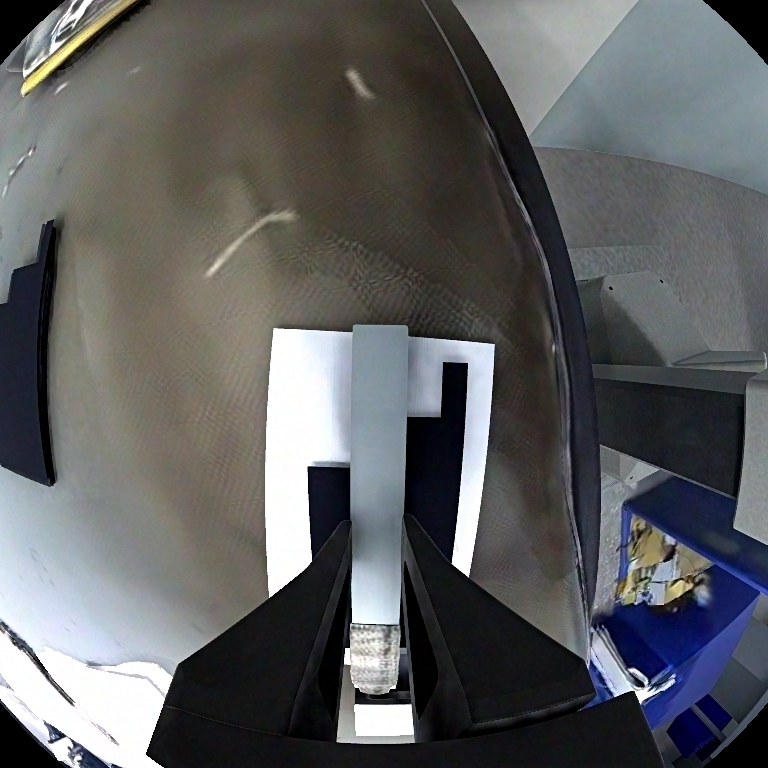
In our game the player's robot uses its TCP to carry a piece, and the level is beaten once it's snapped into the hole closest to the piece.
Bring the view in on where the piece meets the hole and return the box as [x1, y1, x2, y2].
[300, 570, 450, 720]
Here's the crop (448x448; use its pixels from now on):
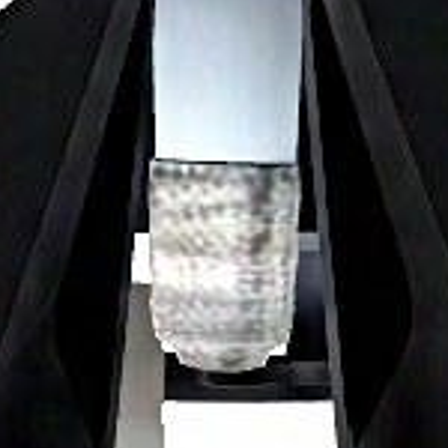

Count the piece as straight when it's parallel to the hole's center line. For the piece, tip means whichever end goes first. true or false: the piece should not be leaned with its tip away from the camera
false

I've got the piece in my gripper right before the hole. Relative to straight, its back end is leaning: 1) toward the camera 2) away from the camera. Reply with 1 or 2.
2

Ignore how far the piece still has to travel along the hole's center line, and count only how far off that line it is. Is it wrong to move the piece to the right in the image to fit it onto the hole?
No

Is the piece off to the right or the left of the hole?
It's off to the left.

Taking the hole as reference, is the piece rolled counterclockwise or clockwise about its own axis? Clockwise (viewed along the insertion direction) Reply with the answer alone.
Clockwise

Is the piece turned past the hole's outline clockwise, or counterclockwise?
clockwise

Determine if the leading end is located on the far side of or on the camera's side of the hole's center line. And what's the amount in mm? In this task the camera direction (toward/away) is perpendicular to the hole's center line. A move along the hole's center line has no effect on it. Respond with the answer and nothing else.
0.9 mm to the camera's side

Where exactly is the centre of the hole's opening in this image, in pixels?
(278, 373)

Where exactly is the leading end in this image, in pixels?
(221, 366)

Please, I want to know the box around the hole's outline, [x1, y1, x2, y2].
[203, 361, 353, 385]

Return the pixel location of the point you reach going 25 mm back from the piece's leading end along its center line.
(223, 259)

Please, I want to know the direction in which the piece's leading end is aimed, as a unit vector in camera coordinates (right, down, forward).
[-0.02, 1.00, 0.00]

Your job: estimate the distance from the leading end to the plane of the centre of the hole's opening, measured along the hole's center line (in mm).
2.6

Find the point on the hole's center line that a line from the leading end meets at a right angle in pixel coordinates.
(279, 364)

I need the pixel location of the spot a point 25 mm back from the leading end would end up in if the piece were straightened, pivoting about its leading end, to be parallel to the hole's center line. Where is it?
(224, 269)

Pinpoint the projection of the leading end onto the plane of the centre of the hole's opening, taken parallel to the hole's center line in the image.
(221, 375)
